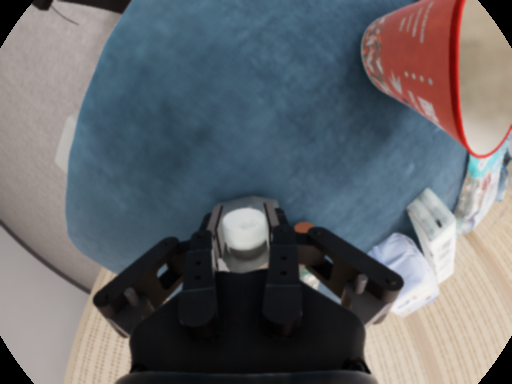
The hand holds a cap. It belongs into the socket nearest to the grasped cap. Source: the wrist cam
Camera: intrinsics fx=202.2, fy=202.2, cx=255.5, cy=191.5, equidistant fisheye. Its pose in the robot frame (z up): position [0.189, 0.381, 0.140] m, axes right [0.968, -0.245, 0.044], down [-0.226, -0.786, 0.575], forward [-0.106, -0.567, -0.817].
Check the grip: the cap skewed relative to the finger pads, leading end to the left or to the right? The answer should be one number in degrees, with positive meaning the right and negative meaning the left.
1

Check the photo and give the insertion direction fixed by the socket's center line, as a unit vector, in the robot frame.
[-0.13, -0.97, -0.22]

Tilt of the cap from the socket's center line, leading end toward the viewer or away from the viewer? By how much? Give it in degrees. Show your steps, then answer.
If it were straight, the cap would be seen about 30° from end-on
It's seen about 54° from end-on
Its tail end leans 54 - 30 = 24° away from the viewer, so its leading end points toward the viewer
So: Toward, 24 degrees

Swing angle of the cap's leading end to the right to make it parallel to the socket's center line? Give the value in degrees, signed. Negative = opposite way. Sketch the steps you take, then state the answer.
Leading end at (245, 237)
10 mm back along its center line: (244, 225)
If it were straight, that would be at (243, 230)
The difference has a component of 1.9 px to the right
At about 1.43 px/mm, that's 1.9 / 1.43 = 1.3 mm
Its tail end leans asin(1.3 / 10) = 7° that way, so its leading end points to the left
So: 7
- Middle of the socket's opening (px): (246, 242)
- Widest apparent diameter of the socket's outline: 41 px
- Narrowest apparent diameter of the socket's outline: 36 px
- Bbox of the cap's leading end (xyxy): [225, 225, 266, 250]
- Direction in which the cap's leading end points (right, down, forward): [0.07, 0.91, 0.40]
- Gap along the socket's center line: 7.4 mm
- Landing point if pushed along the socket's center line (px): (247, 241)
